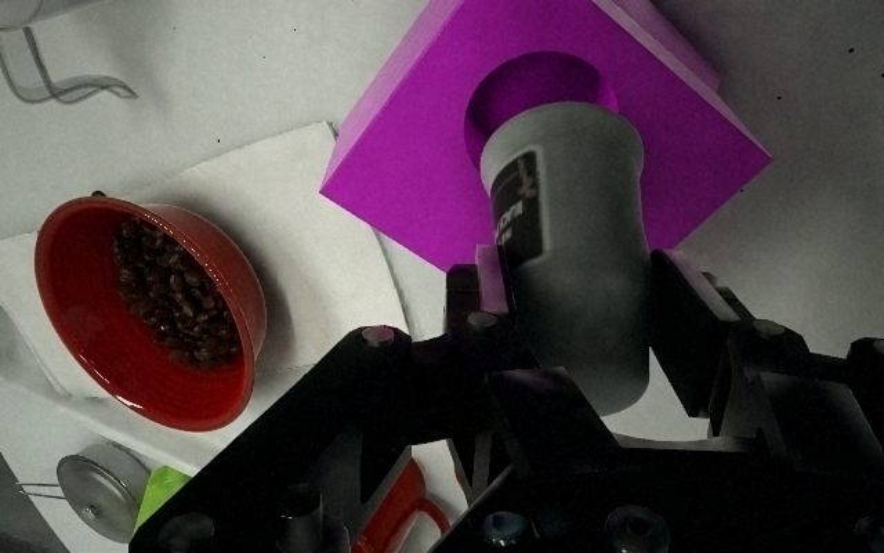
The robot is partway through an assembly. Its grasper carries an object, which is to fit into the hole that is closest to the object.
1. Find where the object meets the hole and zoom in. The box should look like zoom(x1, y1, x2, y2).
zoom(250, 0, 760, 510)
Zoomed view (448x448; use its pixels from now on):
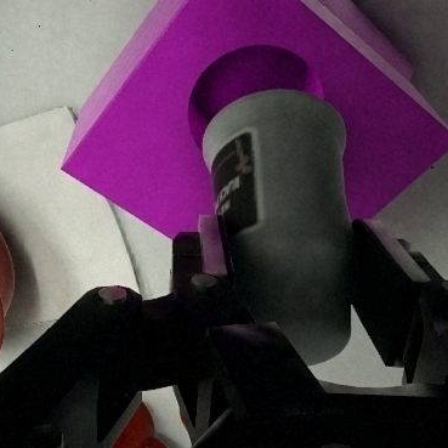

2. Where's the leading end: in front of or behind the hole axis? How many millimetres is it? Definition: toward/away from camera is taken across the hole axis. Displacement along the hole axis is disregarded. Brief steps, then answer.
Leading end at (272, 141), hole at (255, 113)
Gap along the axis ≈ 24.9 mm
Pushed straight in, it lands at (263, 110)
Its miss has a component of 0.4 px toward the viewer
Scale that way ≈ 2.67 px/mm
Offset = 0.4 / 2.67 = 0.1 mm
Answer: In front, 0.1 mm

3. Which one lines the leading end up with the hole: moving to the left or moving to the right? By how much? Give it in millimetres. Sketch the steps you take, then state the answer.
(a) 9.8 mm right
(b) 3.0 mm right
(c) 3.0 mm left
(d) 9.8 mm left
Leading end at (272, 141), hole at (255, 113)
Gap along the axis ≈ 24.9 mm
Pushed straight in, it lands at (263, 110)
Its miss has a component of 8.8 px to the right
Scale that way ≈ 2.94 px/mm
Offset = 8.8 / 2.94 = 3.0 mm
Answer: c

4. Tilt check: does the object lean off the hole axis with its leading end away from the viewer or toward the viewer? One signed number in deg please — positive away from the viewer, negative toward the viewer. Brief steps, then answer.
If it were straight, the object would be seen about 27° from end-on
It's seen about 47° from end-on
Its rear end leans 47 - 27 = 20° away from the viewer, so its leading end points toward the viewer
Answer: -20

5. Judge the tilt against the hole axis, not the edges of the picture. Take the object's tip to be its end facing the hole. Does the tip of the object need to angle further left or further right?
Further left

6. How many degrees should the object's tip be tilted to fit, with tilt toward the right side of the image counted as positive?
-7°

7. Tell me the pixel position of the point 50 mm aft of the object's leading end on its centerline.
(286, 278)

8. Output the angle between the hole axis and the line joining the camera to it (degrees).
24°

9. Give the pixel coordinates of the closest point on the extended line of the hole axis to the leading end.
(263, 144)
